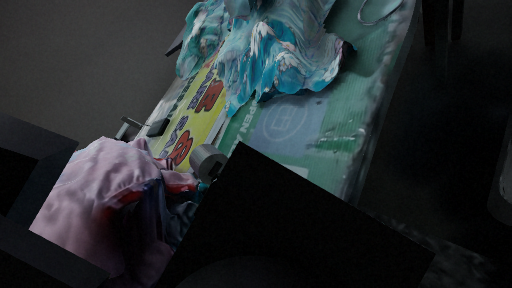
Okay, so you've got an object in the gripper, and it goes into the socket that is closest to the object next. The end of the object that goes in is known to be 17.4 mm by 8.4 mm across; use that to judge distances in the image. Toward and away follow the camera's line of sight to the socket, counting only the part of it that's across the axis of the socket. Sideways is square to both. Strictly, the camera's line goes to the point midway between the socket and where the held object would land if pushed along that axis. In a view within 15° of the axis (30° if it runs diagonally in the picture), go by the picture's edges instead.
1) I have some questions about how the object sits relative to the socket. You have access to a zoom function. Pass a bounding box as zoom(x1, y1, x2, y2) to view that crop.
zoom(170, 120, 270, 220)
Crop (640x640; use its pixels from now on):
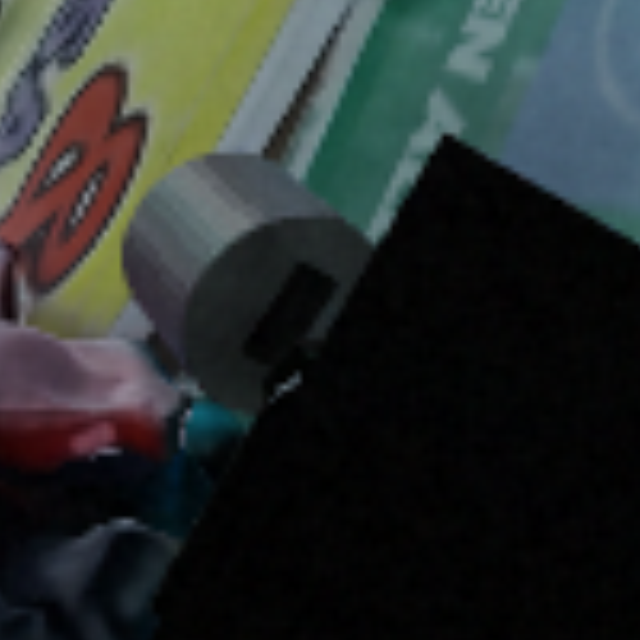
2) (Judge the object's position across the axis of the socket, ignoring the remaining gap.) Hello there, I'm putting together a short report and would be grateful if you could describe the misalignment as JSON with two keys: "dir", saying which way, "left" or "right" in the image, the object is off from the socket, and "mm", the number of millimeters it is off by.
{"dir": "left", "mm": 6.2}
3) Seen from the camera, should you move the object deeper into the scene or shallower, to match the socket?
Shallower
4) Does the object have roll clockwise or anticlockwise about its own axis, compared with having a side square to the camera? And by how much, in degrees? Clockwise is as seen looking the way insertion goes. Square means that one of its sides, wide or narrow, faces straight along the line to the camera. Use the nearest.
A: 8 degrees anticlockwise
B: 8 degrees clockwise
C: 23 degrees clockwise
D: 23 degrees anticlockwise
D
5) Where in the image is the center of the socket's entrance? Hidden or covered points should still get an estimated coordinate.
(291, 316)
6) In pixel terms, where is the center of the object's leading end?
(290, 370)
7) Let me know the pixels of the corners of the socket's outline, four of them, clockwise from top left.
(299, 259), (341, 281), (282, 372), (238, 352)
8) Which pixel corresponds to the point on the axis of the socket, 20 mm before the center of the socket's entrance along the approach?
(340, 367)
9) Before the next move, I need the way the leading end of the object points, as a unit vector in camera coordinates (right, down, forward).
[-0.56, -0.31, 0.77]
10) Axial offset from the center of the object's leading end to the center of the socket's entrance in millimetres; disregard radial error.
3.5 mm
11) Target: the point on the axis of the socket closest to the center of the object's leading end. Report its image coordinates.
(299, 325)
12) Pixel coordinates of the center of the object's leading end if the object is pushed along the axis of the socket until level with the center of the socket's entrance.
(282, 361)
